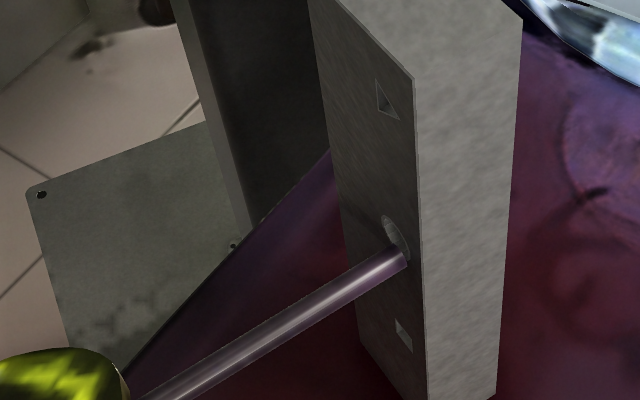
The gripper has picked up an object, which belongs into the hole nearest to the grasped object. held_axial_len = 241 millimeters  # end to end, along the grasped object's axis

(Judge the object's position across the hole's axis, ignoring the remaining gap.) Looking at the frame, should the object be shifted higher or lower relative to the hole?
Higher

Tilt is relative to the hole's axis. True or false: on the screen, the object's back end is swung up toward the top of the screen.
False

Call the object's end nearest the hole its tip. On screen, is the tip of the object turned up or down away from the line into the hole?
up

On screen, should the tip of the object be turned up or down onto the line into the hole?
down
